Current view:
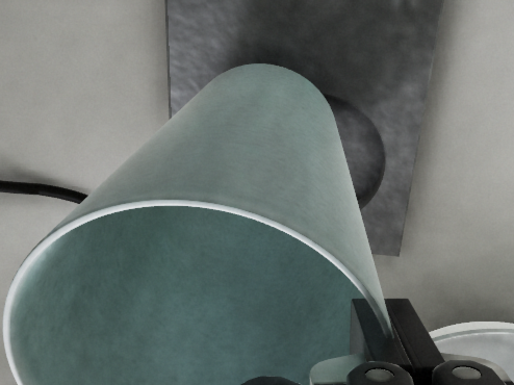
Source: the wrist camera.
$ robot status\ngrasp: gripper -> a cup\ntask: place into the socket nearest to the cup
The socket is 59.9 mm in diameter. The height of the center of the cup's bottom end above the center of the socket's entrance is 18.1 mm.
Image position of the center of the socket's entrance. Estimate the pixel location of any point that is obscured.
[311, 162]
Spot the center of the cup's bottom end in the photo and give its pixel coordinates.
[262, 134]
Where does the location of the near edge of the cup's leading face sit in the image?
[276, 64]
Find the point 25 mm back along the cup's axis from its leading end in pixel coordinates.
[254, 164]
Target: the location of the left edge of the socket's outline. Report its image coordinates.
[240, 147]
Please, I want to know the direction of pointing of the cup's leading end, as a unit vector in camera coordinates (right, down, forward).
[0.12, -0.55, 0.83]
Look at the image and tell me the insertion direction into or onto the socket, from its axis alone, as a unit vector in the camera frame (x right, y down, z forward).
[0.12, -0.54, 0.83]
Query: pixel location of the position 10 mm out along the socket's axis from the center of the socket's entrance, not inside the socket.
[310, 173]
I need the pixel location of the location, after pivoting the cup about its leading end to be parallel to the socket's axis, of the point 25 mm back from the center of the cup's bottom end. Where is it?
[254, 163]
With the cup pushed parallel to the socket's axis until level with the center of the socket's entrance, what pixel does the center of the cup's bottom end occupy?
[268, 116]
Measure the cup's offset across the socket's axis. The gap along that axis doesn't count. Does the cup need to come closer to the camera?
No.
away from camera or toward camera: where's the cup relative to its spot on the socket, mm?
toward camera, 15.8 mm
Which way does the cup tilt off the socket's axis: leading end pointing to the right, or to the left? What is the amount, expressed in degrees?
0.6° left
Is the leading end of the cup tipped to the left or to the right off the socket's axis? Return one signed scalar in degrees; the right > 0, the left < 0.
-0.6
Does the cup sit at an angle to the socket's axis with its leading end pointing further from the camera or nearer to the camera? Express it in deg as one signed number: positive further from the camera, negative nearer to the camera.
-0.7
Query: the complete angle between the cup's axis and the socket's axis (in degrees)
0.9
